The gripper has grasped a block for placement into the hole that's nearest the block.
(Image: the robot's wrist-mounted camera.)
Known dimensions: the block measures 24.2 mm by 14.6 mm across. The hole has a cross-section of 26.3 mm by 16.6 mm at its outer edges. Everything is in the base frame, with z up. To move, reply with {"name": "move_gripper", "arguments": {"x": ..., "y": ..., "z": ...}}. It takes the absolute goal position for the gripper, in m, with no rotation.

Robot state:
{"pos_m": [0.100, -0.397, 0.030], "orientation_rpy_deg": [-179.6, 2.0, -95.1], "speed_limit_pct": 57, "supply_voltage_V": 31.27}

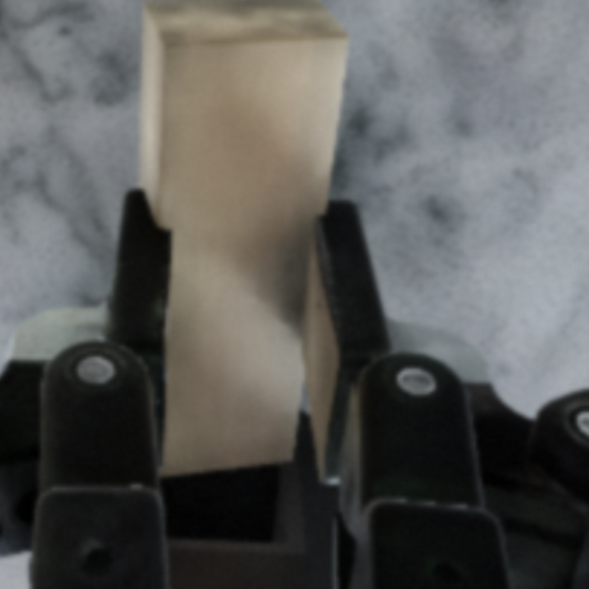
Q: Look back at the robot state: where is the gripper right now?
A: [0.100, -0.397, 0.030]

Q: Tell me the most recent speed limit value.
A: 57%

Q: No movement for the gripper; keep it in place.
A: {"name": "move_gripper", "arguments": {"x": 0.100, "y": -0.397, "z": 0.030}}
